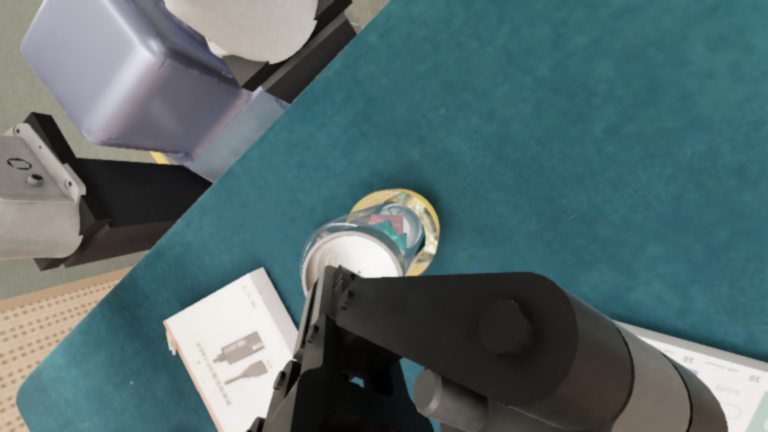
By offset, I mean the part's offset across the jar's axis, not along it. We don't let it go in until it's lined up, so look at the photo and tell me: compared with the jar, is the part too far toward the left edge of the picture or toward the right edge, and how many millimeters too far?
Toward the right edge, 14.2 mm
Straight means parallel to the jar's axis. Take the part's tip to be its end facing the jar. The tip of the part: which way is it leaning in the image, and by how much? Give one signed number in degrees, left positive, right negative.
3°
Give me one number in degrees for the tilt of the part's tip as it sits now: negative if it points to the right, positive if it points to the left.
+3°
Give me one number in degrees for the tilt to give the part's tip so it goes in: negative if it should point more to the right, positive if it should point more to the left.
-3°
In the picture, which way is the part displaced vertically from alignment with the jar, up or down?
Up
